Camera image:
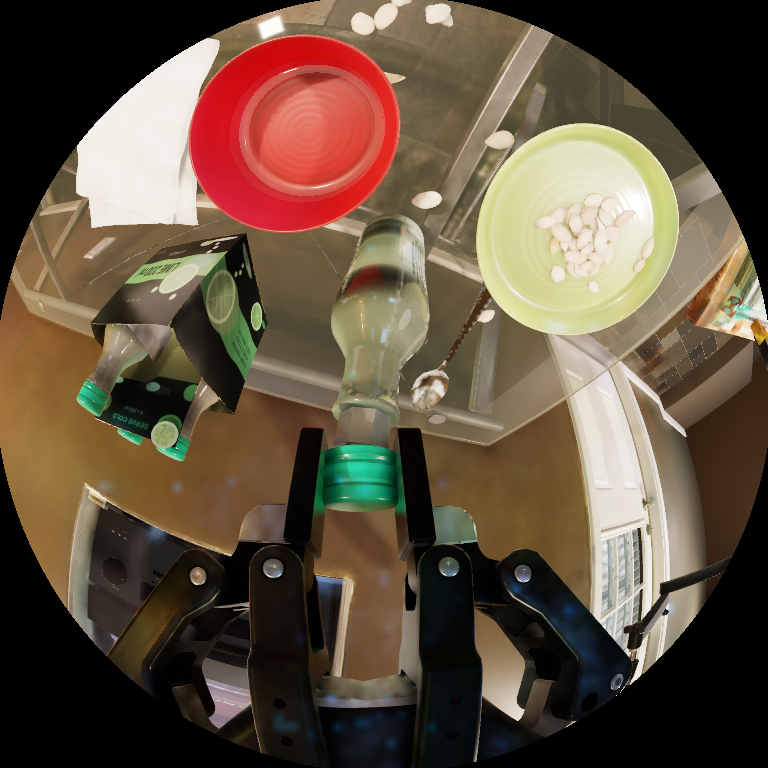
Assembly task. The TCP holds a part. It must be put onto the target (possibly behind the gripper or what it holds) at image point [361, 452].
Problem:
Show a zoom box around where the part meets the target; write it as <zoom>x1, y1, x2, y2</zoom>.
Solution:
<zoom>290, 430, 400, 540</zoom>
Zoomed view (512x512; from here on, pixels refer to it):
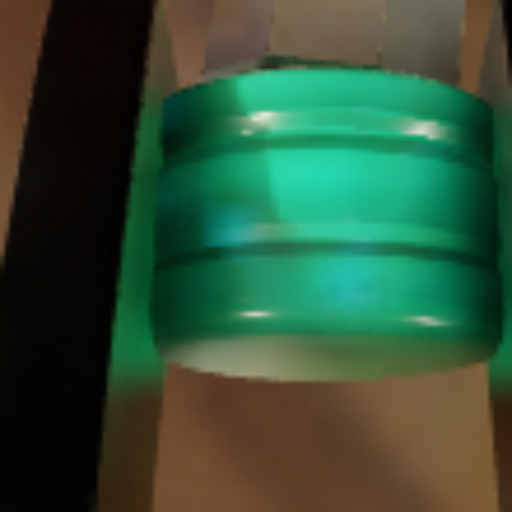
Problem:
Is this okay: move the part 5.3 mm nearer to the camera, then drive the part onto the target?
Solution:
No. That move goes the wrong way. Swing the part's rear end 7 deg to the left, pivoting on its leading end. Shift the part 5.3 mm further from the camera. Then slide it straight on.
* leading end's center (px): (324, 130)
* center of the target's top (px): (331, 105)
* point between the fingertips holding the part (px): (327, 81)
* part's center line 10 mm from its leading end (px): (325, 265)
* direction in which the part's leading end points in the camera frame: [-0.04, -0.82, 0.57]
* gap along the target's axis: 3.7 mm
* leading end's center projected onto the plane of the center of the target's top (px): (331, 82)
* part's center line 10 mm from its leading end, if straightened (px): (306, 265)
